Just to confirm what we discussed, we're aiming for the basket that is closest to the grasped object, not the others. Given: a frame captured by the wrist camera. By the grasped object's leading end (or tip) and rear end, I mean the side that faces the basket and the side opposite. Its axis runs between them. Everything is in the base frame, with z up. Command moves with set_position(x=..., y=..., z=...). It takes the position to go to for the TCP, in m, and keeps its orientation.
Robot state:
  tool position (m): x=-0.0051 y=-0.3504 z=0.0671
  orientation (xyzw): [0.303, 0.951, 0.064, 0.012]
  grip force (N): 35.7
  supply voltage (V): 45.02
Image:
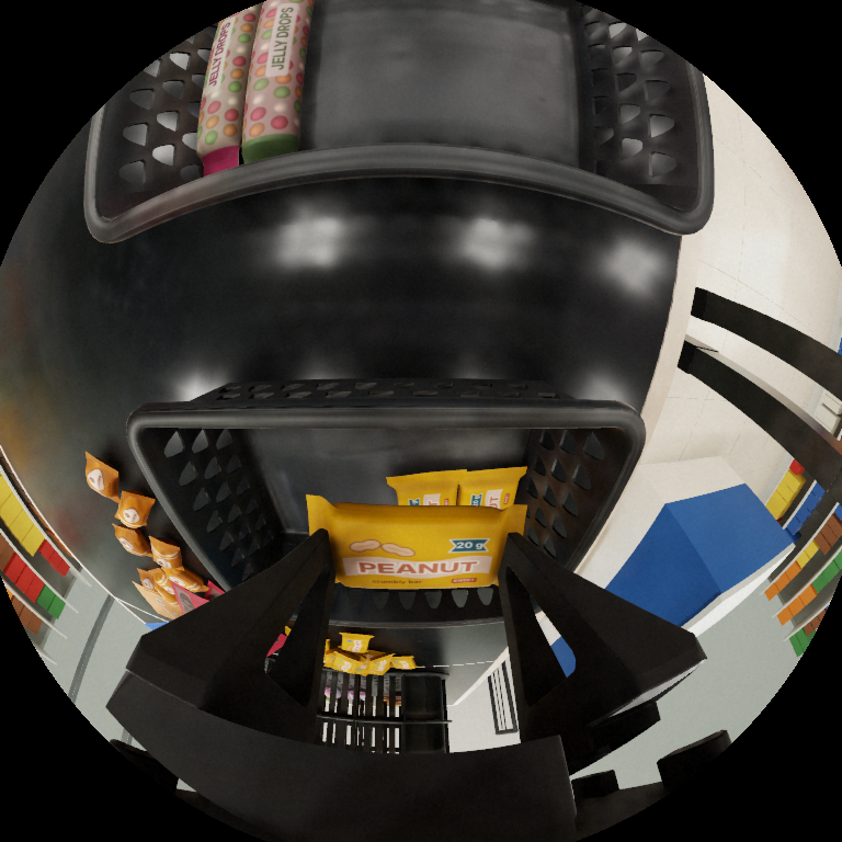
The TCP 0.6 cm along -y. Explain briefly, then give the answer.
Now at x=-0.0051 y=-0.3504 z=0.0671
Move by x=0.0000 y=-0.0060 z=0.0000
x: -0.0051 + 0.0000 = -0.0051
y: -0.3504 - 0.0060 = -0.3564
z: 0.0671 + 0.0000 = 0.0671
Answer: set_position(x=-0.0051, y=-0.3564, z=0.0671)
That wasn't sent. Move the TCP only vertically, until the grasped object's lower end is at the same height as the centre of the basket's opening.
set_position(x=-0.0051, y=-0.3504, z=0.0639)
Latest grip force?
35.7 N
